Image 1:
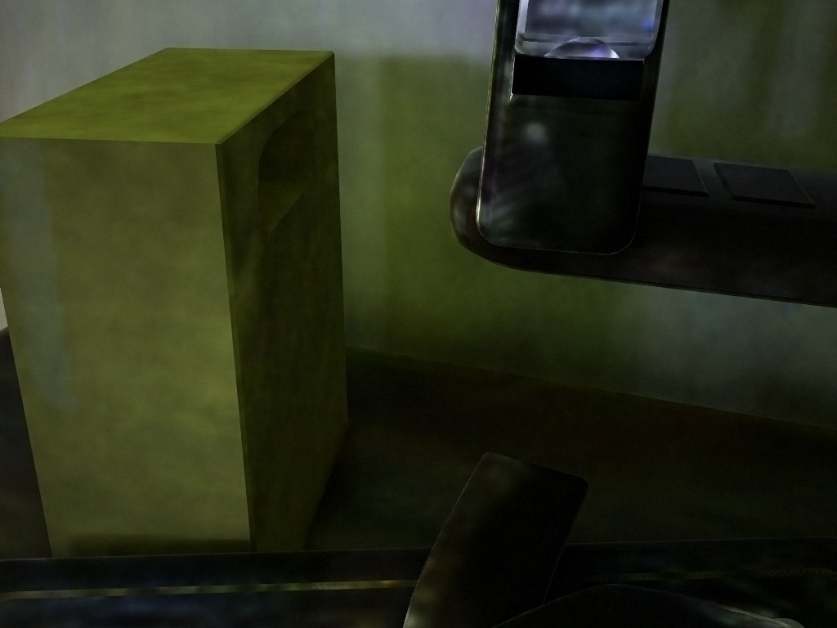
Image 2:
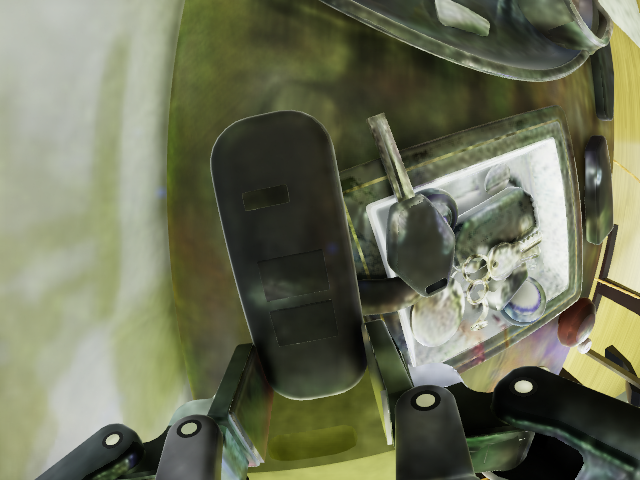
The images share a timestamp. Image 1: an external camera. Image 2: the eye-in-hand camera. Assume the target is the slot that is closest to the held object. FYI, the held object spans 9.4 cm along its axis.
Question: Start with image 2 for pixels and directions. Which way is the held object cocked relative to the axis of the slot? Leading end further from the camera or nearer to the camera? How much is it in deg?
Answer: nearer, 4°
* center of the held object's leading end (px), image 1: (452, 192)
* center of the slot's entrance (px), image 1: (289, 163)
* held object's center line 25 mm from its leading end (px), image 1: (609, 209)
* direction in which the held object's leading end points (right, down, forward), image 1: [-0.99, -0.12, 0.09]
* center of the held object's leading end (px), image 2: (322, 391)
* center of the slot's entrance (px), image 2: (312, 443)
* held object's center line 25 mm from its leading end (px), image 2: (308, 333)
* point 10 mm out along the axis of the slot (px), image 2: (307, 429)
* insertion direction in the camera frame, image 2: [0.18, 0.95, 0.25]
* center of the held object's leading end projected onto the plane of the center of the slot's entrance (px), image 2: (334, 438)
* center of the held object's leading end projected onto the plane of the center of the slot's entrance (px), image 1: (274, 185)
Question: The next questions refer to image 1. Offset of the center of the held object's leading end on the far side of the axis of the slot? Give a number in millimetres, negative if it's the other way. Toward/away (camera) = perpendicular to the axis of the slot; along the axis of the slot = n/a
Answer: -9
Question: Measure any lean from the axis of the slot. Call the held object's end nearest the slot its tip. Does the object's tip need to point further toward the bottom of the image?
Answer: Yes
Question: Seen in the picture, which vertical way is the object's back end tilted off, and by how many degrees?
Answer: Down, 4°
